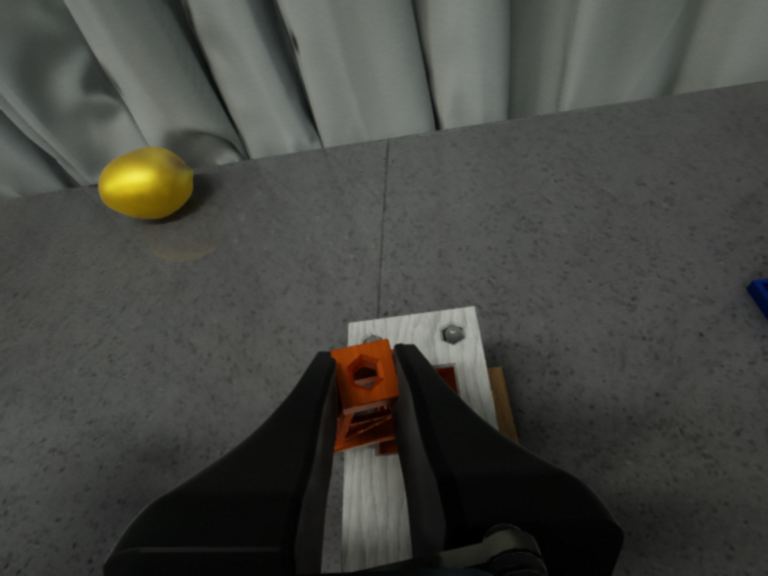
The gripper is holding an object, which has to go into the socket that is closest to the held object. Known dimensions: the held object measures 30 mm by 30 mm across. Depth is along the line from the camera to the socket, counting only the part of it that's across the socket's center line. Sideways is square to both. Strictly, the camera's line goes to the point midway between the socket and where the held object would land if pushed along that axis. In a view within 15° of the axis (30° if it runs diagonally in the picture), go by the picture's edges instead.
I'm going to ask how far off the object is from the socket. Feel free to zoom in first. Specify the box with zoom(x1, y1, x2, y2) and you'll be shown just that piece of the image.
zoom(220, 226, 570, 576)
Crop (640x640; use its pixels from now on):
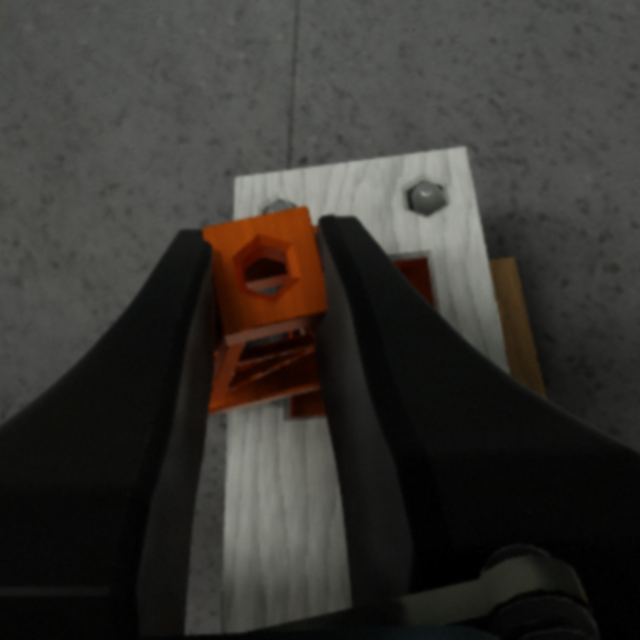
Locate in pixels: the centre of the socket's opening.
[361, 331]
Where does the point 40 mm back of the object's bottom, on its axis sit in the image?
[266, 269]
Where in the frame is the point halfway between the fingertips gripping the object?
[268, 261]
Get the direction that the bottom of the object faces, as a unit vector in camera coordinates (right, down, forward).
[-0.05, 0.45, 0.89]
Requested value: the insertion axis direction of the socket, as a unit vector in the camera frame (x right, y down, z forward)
[0.20, 0.59, 0.78]
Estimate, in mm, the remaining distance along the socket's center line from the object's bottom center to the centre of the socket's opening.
8.4 mm
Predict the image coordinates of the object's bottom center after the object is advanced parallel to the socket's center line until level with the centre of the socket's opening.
[274, 336]
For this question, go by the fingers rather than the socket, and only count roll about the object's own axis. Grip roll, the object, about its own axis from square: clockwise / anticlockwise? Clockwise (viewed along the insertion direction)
Anticlockwise
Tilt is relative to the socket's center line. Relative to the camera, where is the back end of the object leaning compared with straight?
Toward the camera
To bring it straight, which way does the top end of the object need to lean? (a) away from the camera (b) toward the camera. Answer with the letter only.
a
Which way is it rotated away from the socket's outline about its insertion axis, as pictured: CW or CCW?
CCW
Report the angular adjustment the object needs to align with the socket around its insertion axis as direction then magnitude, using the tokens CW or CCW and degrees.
CW 11
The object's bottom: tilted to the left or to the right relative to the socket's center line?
Left
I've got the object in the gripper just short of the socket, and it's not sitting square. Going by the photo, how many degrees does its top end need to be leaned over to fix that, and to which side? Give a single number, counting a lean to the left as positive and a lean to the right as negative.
8°
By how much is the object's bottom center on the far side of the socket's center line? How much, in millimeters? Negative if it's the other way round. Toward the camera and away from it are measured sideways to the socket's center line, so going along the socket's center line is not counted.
7.9
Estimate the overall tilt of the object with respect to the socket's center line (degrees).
18°
